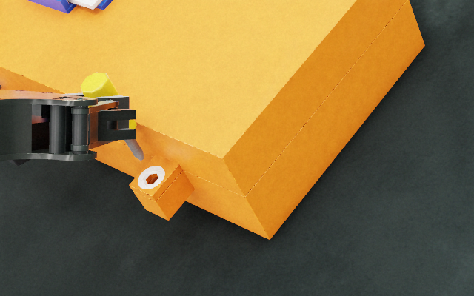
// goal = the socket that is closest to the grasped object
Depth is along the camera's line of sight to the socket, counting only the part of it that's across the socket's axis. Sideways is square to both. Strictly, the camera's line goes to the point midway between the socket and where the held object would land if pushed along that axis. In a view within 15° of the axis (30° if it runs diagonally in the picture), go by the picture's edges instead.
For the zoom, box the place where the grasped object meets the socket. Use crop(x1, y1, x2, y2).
crop(80, 120, 180, 220)
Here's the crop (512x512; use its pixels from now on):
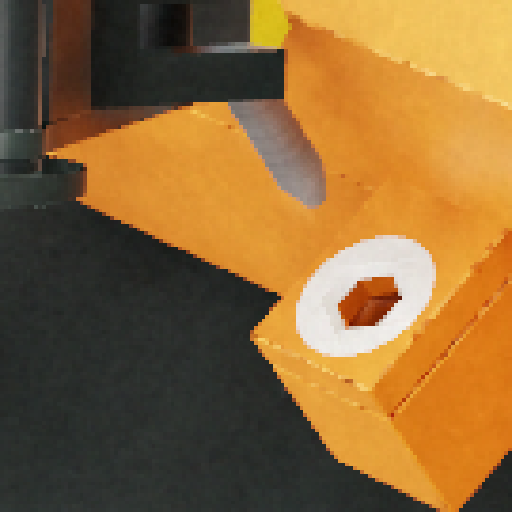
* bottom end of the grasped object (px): (317, 200)
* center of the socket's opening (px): (364, 295)
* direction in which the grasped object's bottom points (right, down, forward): [0.35, 0.66, 0.66]
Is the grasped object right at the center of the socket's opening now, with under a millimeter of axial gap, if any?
no
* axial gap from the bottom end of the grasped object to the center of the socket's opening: 7.1 mm
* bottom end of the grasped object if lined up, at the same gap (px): (335, 251)
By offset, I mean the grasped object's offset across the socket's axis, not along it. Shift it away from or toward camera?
Toward
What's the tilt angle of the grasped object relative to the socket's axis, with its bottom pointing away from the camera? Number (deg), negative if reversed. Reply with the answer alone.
-1.4
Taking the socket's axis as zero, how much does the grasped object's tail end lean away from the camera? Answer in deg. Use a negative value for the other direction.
+1.4
